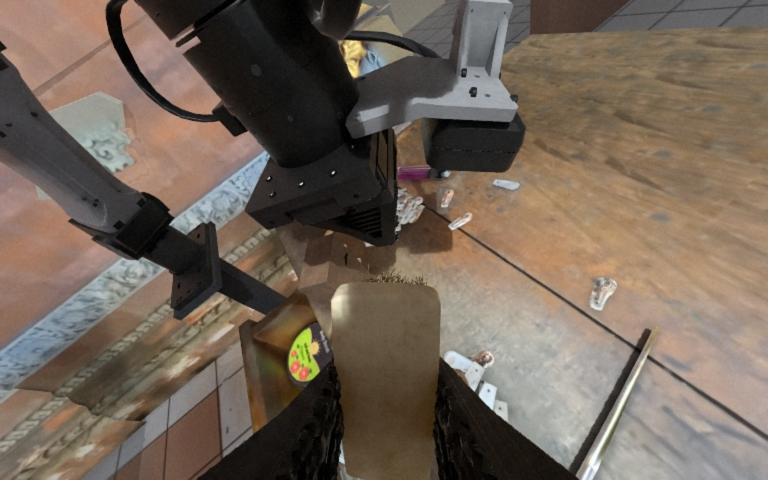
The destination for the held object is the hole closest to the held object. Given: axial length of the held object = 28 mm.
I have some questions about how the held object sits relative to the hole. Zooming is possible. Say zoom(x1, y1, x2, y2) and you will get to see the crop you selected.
zoom(290, 200, 390, 300)
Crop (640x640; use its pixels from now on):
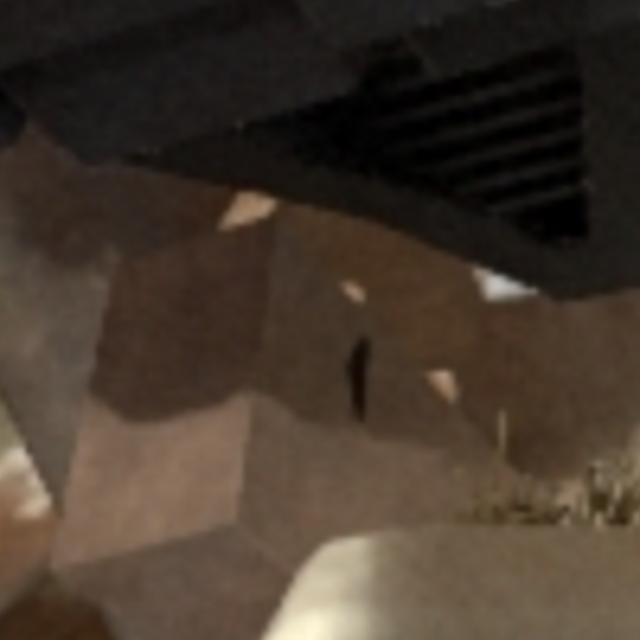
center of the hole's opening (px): [357, 373]
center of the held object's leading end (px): [485, 273]
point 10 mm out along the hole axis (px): [420, 355]
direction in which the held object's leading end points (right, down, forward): [-0.96, 0.20, 0.21]
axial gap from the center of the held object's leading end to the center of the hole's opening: 24.4 mm
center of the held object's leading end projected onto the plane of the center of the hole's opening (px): [325, 319]
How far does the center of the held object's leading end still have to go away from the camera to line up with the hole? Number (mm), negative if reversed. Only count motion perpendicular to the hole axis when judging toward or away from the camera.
4.9
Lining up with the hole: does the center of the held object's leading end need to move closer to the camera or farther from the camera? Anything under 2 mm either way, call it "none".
farther
